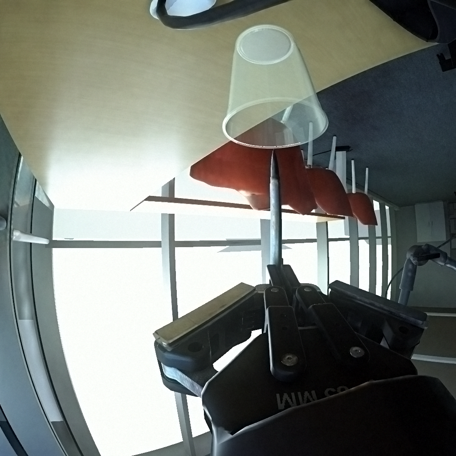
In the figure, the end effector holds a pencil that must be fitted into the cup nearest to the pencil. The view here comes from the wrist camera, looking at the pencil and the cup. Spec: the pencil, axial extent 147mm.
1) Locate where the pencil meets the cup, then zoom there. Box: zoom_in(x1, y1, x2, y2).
zoom_in(170, 30, 350, 210)
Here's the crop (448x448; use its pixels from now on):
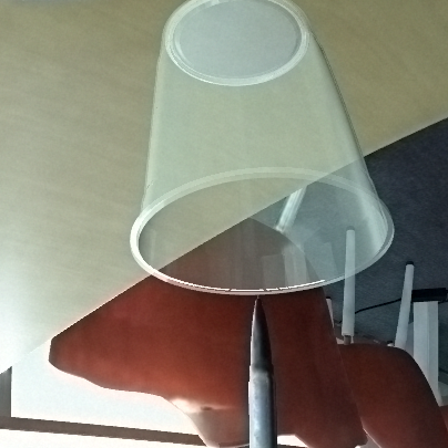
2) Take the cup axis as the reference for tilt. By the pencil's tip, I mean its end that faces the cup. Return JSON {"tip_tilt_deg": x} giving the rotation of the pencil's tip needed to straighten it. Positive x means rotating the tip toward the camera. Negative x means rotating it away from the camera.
{"tip_tilt_deg": 2}
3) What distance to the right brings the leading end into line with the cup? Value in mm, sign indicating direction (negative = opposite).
4
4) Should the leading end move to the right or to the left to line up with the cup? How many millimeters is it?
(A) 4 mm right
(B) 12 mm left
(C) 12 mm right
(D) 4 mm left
A
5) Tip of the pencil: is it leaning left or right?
Right.
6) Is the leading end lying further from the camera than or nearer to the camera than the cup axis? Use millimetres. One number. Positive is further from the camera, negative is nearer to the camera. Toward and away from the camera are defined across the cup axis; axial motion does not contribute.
-6
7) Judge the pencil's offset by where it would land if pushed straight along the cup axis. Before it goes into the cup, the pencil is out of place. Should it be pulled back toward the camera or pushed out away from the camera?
Pushed out
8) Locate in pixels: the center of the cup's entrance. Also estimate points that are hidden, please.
(263, 244)
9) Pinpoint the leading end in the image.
(258, 295)
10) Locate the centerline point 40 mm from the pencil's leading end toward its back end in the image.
(262, 409)
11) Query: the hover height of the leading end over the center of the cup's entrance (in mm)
23 mm
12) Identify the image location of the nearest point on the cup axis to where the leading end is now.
(269, 301)
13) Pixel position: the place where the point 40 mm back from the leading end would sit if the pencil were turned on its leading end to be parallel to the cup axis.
(267, 410)
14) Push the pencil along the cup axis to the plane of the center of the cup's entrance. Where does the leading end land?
(252, 237)
